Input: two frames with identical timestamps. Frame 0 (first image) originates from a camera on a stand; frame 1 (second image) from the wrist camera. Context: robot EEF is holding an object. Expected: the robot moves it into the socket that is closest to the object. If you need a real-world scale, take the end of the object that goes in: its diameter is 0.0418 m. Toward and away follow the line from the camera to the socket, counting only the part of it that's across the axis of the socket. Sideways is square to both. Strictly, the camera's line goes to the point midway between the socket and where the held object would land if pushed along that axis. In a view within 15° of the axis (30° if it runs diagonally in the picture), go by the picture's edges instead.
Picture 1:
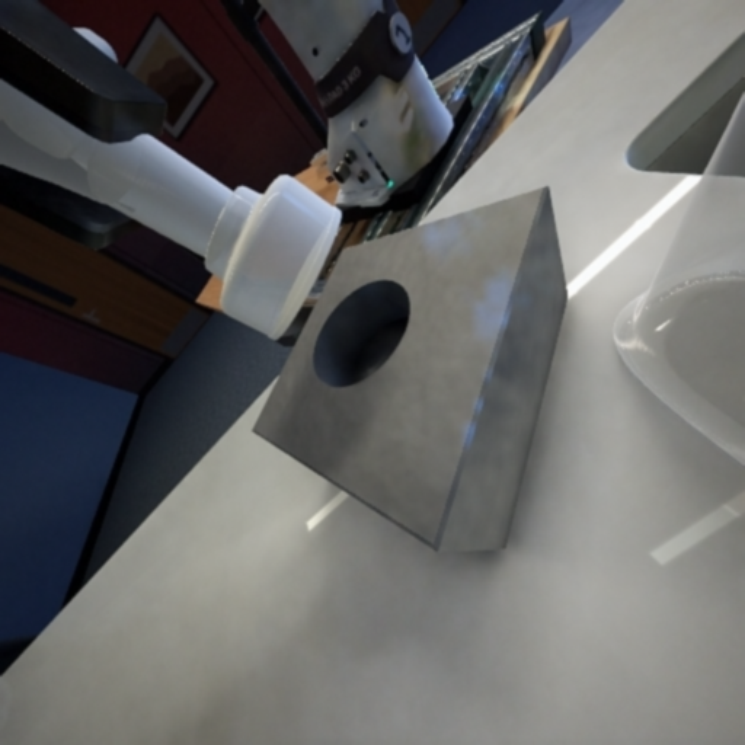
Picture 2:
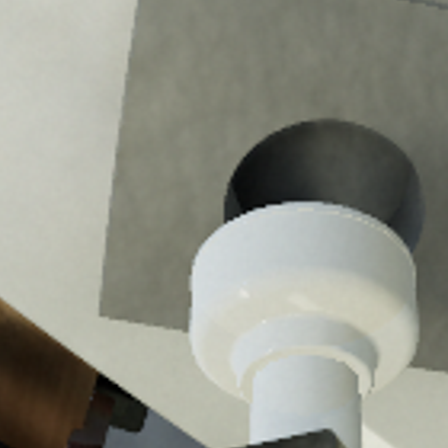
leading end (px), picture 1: (305, 277)
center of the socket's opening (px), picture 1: (356, 330)
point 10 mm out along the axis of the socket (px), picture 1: (336, 314)
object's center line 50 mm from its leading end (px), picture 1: (95, 152)
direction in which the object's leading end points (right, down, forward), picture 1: [0.80, 0.39, 0.46]
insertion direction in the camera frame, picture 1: [0.60, 0.43, 0.68]
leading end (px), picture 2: (303, 282)
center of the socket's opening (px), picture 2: (325, 214)
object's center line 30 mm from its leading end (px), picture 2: (307, 419)
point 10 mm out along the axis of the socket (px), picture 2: (327, 237)
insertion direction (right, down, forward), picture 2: [-0.04, -0.49, 0.87]
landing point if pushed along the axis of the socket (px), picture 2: (301, 226)
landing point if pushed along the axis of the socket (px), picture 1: (354, 320)

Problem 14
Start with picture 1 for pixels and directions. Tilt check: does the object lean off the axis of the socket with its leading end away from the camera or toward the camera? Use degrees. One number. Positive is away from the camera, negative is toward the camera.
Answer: -14

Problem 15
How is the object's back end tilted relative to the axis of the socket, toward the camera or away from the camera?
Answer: away

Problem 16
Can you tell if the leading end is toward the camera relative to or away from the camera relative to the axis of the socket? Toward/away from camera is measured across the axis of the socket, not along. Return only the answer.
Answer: away

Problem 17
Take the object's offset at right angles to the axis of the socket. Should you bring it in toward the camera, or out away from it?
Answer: In toward the camera

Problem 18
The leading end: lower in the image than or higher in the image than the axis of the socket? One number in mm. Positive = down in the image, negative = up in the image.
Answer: -2

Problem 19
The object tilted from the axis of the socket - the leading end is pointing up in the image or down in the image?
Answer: up

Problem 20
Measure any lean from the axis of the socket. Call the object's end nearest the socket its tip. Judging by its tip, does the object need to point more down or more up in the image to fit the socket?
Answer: down

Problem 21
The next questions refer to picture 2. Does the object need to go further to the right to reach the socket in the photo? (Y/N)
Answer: Y

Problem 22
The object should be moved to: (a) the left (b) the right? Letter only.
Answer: b
